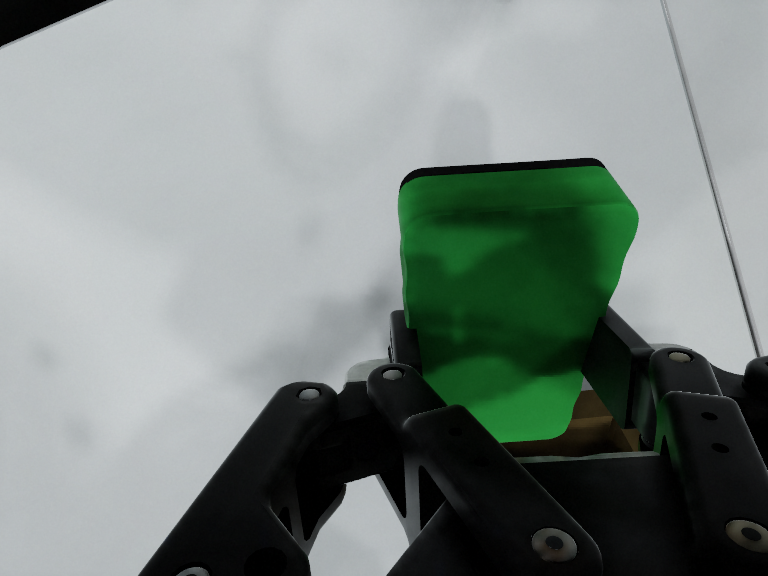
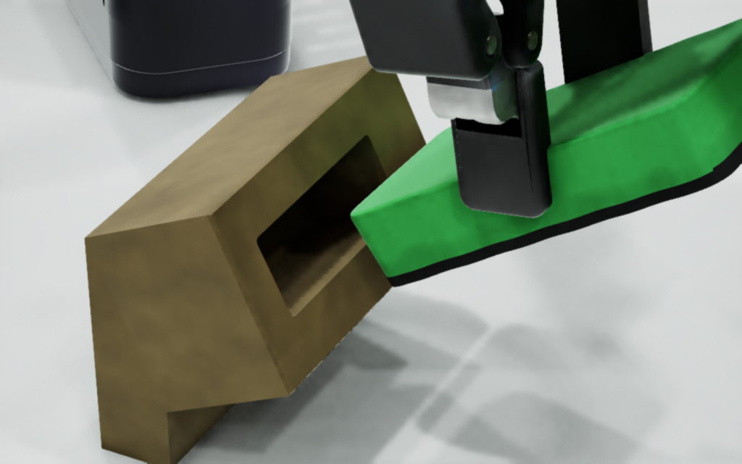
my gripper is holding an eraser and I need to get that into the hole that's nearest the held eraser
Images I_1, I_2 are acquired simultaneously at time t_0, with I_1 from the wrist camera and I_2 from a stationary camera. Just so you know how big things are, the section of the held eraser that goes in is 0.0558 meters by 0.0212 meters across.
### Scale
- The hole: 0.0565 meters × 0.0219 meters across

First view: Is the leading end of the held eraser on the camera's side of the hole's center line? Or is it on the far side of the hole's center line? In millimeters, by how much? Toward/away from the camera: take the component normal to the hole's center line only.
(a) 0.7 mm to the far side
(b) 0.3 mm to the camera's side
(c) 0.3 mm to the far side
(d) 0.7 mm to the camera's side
a
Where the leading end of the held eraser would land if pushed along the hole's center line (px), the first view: (481,431)

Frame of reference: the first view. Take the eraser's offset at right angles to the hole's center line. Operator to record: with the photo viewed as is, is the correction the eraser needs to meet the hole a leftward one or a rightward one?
Rightward
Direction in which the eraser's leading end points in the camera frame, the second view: [-0.74, 0.25, 0.63]
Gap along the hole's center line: 7.2 mm
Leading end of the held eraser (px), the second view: (412,208)
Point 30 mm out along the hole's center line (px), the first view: (561,389)
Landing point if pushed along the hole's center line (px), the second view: (389,212)
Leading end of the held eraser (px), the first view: (482,419)

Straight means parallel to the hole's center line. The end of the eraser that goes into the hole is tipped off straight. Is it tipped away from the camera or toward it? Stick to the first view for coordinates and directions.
away

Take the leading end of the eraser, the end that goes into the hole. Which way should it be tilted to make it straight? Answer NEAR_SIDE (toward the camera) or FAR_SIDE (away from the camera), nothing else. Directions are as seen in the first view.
NEAR_SIDE
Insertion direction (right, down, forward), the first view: [0.07, 0.80, 0.59]

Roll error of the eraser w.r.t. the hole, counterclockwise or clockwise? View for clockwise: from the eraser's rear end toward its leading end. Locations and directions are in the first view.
Clockwise

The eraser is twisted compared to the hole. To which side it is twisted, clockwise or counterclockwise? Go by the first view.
Clockwise
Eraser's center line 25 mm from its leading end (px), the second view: (489,182)
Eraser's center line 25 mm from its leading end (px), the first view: (488,378)
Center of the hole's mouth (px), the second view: (330,223)
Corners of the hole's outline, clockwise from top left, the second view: (255,239), (367,132), (400,209), (291,319)
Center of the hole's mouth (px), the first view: (550,446)
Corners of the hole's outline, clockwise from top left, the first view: (468,429), (614,415), (640,463), (480,479)

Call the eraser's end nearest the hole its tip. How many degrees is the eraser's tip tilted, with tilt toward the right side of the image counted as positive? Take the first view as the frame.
-3.0°
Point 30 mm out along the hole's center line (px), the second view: (430,206)

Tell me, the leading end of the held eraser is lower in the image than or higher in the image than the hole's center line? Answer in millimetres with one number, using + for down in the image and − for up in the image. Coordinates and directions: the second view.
-0.3

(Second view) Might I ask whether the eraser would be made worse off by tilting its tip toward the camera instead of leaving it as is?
No
